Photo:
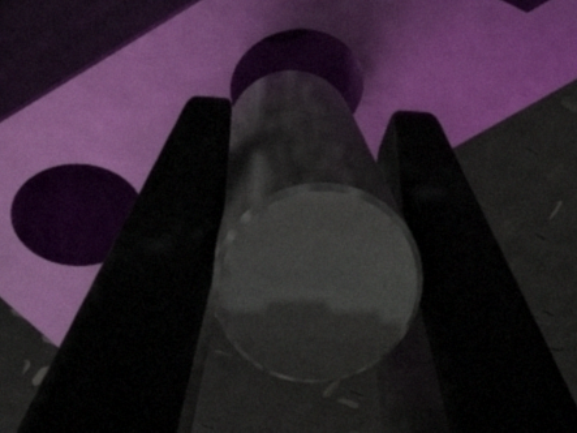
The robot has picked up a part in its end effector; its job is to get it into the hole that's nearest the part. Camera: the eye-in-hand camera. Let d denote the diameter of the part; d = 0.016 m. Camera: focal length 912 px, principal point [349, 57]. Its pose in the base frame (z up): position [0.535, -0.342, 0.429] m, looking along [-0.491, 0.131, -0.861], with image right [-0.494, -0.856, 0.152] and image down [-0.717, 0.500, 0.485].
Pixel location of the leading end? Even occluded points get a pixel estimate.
[290, 131]
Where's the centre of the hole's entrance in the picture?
[297, 88]
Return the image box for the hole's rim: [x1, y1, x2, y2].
[230, 28, 363, 144]
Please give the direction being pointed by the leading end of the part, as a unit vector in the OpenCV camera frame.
[-0.11, -0.16, 0.98]
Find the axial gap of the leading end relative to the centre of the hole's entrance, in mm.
4.7 mm
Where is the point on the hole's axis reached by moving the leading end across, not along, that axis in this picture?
[301, 107]
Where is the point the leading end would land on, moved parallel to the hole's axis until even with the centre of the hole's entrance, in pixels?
[287, 111]
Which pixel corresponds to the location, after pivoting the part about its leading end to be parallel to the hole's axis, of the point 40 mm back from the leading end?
[333, 377]
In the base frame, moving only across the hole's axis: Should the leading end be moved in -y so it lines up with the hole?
Yes
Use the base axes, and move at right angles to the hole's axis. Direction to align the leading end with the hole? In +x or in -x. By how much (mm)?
+x, 2.2 mm
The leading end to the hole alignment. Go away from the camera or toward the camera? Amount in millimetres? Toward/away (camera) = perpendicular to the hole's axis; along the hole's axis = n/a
Toward, 3.2 mm
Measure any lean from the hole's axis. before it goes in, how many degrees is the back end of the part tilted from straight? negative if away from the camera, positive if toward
+20.1°
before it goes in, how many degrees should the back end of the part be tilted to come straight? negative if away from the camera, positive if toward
-20.1°
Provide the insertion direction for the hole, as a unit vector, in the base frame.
[0.00, 0.00, -1.00]
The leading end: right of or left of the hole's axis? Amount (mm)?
Left, 1.9 mm
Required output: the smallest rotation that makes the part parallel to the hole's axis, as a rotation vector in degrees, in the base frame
[-8, -18, 0]
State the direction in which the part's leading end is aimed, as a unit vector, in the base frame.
[-0.31, 0.14, -0.94]
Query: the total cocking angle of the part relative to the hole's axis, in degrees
20.1°
